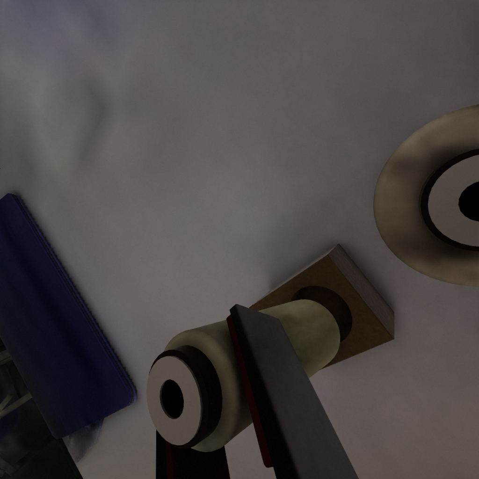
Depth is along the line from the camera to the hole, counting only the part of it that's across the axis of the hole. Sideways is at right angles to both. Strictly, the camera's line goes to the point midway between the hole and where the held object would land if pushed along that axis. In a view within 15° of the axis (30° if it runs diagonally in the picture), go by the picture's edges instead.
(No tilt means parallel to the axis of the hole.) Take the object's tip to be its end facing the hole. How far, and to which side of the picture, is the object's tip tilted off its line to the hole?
11° to the right

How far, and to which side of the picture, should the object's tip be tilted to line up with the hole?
11° to the left

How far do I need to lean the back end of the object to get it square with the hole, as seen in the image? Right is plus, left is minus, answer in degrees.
11°

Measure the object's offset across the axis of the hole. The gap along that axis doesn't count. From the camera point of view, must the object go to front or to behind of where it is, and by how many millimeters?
To front, 5.6 mm

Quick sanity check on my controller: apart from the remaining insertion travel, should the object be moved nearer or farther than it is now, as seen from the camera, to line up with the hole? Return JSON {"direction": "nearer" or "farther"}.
{"direction": "nearer"}

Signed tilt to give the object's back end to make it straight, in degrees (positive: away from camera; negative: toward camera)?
+12°

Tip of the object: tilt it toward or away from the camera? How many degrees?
Toward, 12°

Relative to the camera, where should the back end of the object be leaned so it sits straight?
Away from the camera
